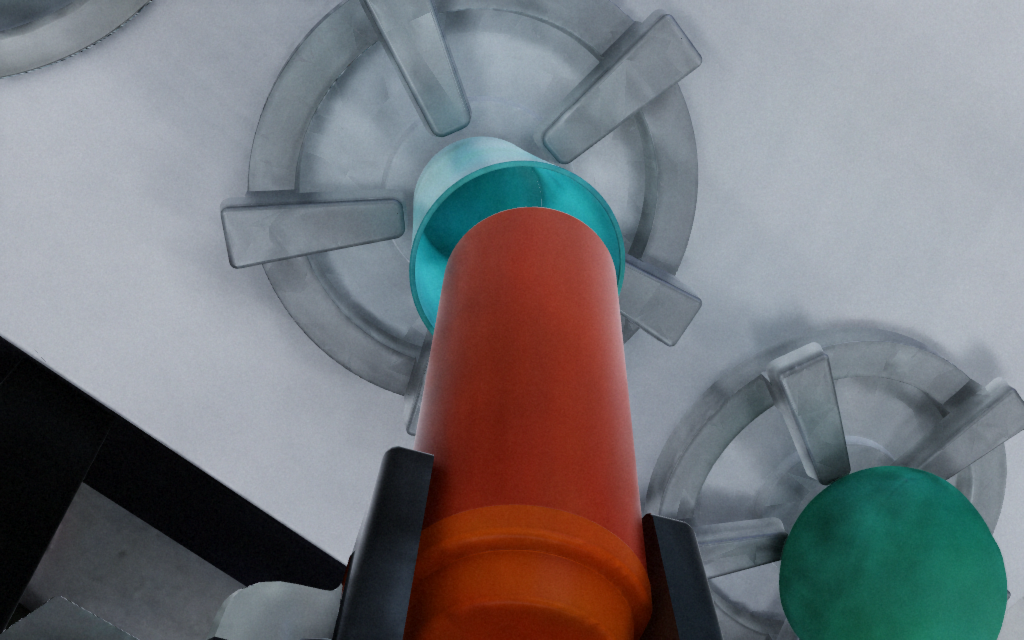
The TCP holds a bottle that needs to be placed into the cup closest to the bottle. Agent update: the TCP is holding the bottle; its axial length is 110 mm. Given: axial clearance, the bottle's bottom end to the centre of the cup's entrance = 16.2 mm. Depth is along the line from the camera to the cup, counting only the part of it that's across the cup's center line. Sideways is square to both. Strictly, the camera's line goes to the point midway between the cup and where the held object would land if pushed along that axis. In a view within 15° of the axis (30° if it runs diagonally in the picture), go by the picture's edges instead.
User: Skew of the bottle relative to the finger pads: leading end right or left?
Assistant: Left
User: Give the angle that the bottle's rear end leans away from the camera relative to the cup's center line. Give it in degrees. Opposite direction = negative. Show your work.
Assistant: Leading end at (529, 283)
50 mm back along its center line: (537, 432)
If it were straight, that would be at (586, 379)
The difference has a component of 25.5 px away from the camera
At about 5.7 px/mm, that's 25.5 / 5.7 = 4.5 mm
Its rear end leans asin(4.5 / 50) = 5° that way, so its leading end points towards the camera
=> 5
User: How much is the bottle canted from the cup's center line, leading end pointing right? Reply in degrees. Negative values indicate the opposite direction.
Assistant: 13
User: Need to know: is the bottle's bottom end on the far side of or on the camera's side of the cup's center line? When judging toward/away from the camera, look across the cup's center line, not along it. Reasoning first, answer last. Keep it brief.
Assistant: Leading end at (529, 283), cup at (519, 270)
Gap along the axis ≈ 16.2 mm
Pushed straight in, it lands at (516, 261)
Its miss has a component of 8.9 px towards the camera
Scale that way ≈ 4.3 px/mm
Offset = 8.9 / 4.3 = 2.1 mm
=> Camera's side
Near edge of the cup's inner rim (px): (467, 181)
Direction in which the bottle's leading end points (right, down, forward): [-0.01, -0.51, 0.86]
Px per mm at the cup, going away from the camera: 4.3
